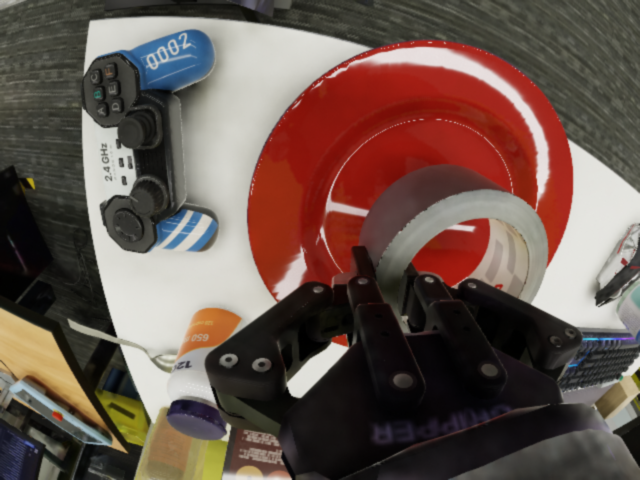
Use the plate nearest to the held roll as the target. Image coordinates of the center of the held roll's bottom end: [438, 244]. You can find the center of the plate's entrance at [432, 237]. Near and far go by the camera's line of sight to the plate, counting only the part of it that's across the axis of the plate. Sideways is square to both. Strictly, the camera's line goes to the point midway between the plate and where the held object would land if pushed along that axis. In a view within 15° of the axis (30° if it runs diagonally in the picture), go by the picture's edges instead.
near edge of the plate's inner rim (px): [324, 86]
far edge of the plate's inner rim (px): [483, 324]
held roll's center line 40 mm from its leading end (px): [464, 278]
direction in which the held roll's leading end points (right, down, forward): [-0.01, -0.44, 0.90]
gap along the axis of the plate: 24 mm
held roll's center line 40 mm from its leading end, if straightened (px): [462, 284]
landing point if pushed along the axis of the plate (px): [427, 226]
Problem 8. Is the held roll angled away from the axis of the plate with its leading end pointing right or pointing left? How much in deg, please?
left, 3 degrees
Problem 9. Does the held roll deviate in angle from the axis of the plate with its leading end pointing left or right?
left
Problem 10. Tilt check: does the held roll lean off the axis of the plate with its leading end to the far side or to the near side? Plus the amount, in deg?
far side, 4 degrees
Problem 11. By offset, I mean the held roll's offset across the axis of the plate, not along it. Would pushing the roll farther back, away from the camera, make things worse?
No
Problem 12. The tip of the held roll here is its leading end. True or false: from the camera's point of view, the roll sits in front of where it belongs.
True
